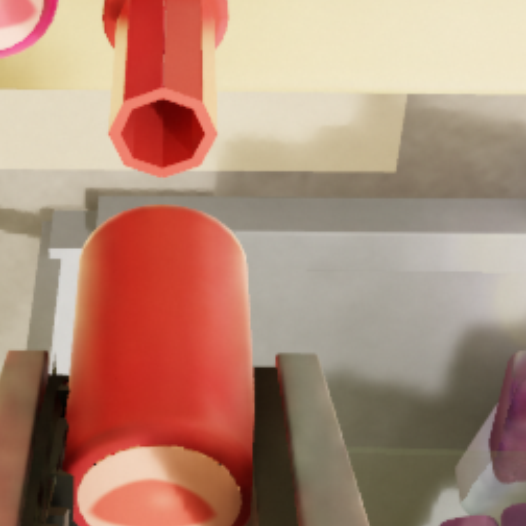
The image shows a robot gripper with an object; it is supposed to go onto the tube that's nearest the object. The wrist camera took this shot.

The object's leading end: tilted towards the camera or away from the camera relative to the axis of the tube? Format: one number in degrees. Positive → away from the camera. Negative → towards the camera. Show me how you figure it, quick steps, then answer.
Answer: If it were straight, the object would be seen about 40° from end-on
It's seen about 41° from end-on
Its back end leans 41 - 40 = 1° away from the camera, so its leading end points towards the camera
Answer: -1

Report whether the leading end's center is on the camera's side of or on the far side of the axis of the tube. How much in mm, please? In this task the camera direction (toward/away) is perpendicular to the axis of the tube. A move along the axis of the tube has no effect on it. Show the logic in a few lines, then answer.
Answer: Leading end at (162, 268), tube at (162, 134)
Gap along the axis ≈ 28.9 mm
Pushed straight on, it lands at (165, 109)
Its miss has a component of 24.7 px towards the camera
Scale that way ≈ 7.07 px/mm
Offset = 24.7 / 7.07 = 3.5 mm
Answer: 3.5 mm to the camera's side

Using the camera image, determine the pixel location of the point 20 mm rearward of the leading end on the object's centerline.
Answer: (160, 412)

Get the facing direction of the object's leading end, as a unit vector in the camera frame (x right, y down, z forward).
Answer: [0.08, -0.66, 0.75]

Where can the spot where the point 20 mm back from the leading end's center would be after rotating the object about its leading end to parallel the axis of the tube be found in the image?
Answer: (159, 411)

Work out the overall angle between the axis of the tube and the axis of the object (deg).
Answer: 1
